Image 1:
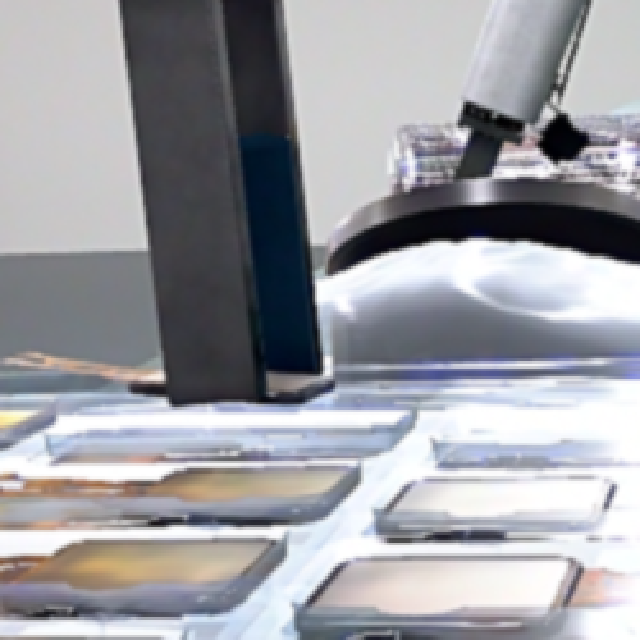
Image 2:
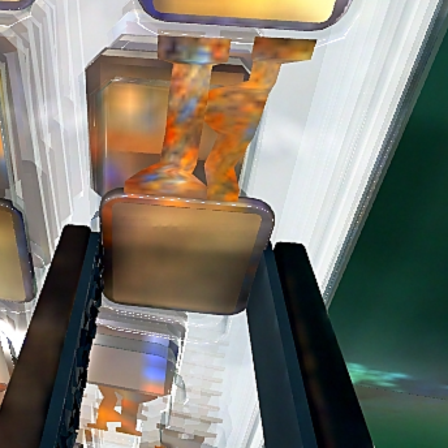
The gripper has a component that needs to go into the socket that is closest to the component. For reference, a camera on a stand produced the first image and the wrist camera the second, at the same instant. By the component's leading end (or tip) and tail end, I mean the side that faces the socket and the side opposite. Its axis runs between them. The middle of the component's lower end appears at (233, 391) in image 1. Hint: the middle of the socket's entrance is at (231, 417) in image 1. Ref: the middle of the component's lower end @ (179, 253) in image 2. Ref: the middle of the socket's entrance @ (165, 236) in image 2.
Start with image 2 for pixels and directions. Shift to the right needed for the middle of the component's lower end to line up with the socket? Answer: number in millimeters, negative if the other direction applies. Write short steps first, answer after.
Leading end at (179, 253), socket at (165, 236)
Gap along the axis ≈ 5.0 mm
Pushed straight in, it lands at (181, 237)
Its miss has a component of 16.2 px to the right
Scale that way ≈ 4.44 px/mm
Offset = 16.2 / 4.44 = 3.6 mm
Answer: -3.6
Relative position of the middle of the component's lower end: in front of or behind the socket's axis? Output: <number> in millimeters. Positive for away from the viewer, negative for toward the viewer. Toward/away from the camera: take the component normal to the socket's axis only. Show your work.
Image 2: leading end at (179, 253), socket at (165, 236)
Image 1: leading end at (233, 391), socket at (231, 417)
Let g be the gap along the axis, d the offset away from image 2's camera, and s the offset to the right in image 2
s ≈ 3.6 mm
In image 2 it looks 3.1 mm out along the axis: 0.7 g + 0.71 d - 0.02 s = 3.1
In image 1 it looks 5.6 mm out along the axis: 0.98 g - 0.06 d + 0.17 s = 5.6
Solving: g = 5.1 mm, d = -0.5 mm
Answer: -0.5
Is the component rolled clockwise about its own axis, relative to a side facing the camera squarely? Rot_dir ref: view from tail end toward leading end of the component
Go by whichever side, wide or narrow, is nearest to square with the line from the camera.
Yes
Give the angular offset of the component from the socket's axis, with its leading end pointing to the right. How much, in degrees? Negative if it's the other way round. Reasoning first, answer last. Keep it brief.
Leading end at (179, 253)
10 mm back along its center line: (177, 291)
If it were straight, that would be at (174, 288)
The difference has a component of 3.4 px to the right
At about 4.96 px/mm, that's 3.4 / 4.96 = 0.7 mm
Its tail end leans asin(0.7 / 10) = 4° that way, so its leading end points to the left
Answer: -4
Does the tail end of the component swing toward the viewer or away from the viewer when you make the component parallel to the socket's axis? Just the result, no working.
Toward
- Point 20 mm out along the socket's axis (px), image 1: (226, 323)
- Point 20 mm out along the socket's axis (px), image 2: (153, 306)
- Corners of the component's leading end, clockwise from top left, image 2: (99, 183), (279, 198), (243, 309), (102, 295)
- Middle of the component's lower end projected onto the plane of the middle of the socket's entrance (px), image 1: (235, 414)
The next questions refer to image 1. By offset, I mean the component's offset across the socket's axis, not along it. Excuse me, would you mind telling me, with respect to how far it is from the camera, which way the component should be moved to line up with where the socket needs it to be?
Nearer the camera
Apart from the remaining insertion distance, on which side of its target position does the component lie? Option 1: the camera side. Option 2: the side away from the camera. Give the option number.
2
